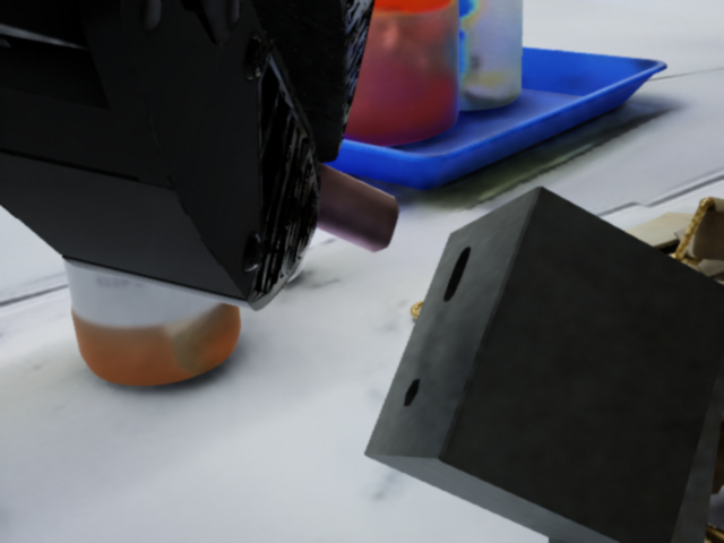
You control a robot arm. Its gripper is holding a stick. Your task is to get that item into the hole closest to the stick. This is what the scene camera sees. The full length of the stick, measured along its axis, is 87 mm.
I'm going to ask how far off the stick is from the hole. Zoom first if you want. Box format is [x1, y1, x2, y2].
[310, 100, 590, 380]
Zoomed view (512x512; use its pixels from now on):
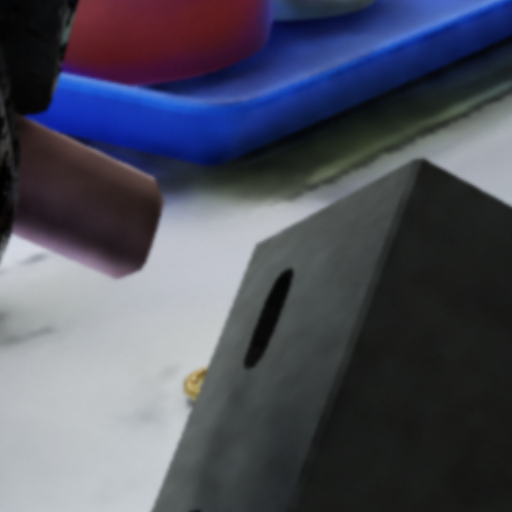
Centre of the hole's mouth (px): (268, 318)
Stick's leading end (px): (148, 234)
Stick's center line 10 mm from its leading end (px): (69, 198)
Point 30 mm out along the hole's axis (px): (31, 198)
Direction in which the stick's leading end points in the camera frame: [0.86, 0.37, 0.35]
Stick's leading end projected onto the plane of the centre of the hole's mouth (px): (279, 301)
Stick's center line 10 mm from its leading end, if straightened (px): (68, 193)
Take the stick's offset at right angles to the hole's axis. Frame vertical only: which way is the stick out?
Toward the top
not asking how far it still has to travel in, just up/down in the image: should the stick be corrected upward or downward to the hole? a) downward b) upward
a
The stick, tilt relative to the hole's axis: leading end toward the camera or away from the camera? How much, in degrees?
Away, 9°
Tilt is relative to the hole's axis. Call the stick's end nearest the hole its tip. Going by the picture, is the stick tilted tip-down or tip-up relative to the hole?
tip-up
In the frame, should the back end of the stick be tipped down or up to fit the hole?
up
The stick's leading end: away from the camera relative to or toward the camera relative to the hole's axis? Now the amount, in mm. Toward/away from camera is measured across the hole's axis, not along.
Toward, 1 mm
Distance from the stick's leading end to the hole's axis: 2 mm
